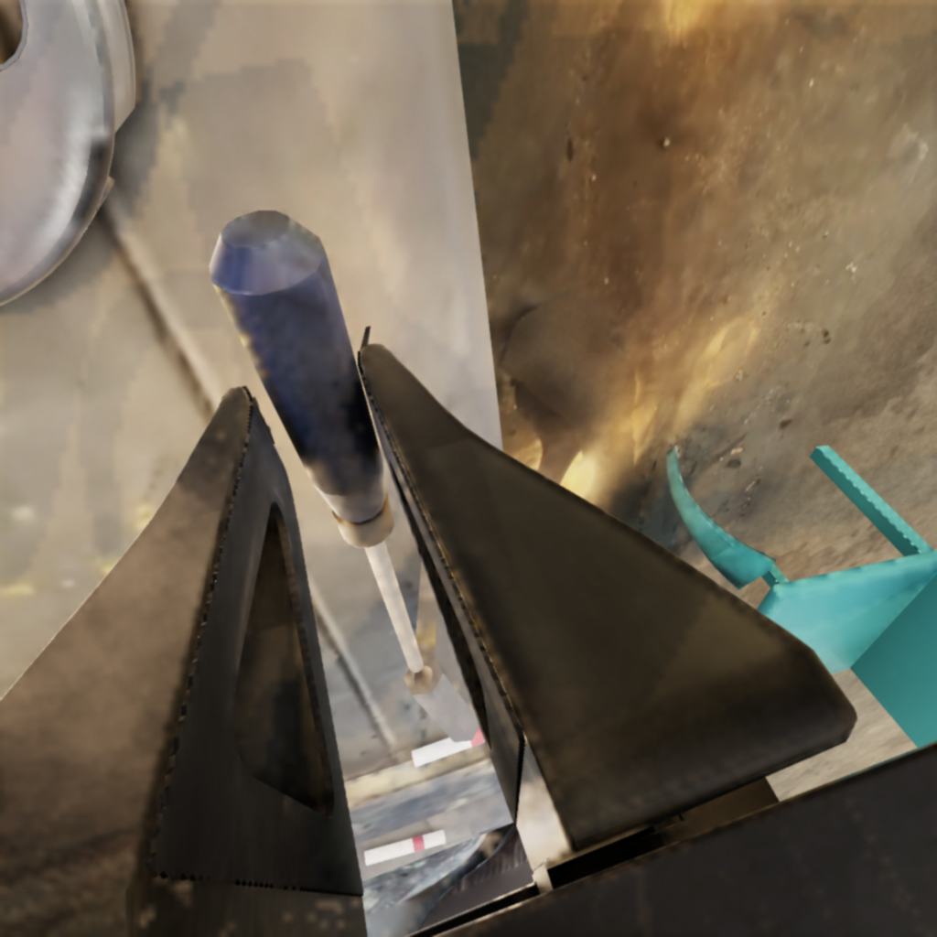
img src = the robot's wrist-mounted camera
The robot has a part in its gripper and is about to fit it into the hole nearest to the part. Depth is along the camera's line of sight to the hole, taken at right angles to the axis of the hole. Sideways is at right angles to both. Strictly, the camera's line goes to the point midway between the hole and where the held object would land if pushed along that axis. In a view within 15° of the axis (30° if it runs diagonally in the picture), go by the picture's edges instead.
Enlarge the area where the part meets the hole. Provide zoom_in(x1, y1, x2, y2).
zoom_in(360, 610, 460, 710)
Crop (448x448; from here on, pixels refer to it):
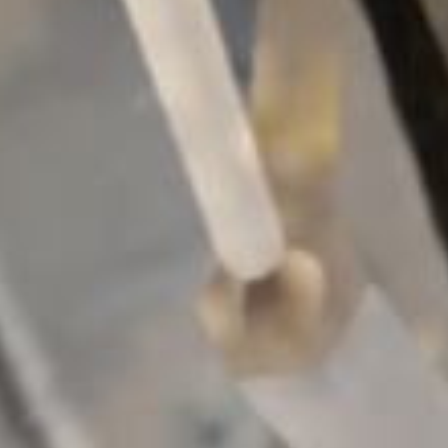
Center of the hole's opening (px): (283, 294)
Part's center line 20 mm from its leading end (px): (209, 131)
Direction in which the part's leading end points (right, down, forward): [0.06, 0.62, 0.78]
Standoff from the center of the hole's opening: 11 mm
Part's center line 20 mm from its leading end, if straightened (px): (140, 111)
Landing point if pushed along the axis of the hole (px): (307, 317)
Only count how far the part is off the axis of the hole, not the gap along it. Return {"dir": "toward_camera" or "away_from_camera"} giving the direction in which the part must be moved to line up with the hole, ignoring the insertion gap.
{"dir": "away_from_camera"}
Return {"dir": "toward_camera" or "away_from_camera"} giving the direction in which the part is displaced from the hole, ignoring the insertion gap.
{"dir": "toward_camera"}
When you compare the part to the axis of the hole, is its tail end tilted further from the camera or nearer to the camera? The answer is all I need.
Nearer
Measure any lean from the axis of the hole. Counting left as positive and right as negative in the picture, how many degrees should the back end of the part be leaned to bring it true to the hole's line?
6.9°
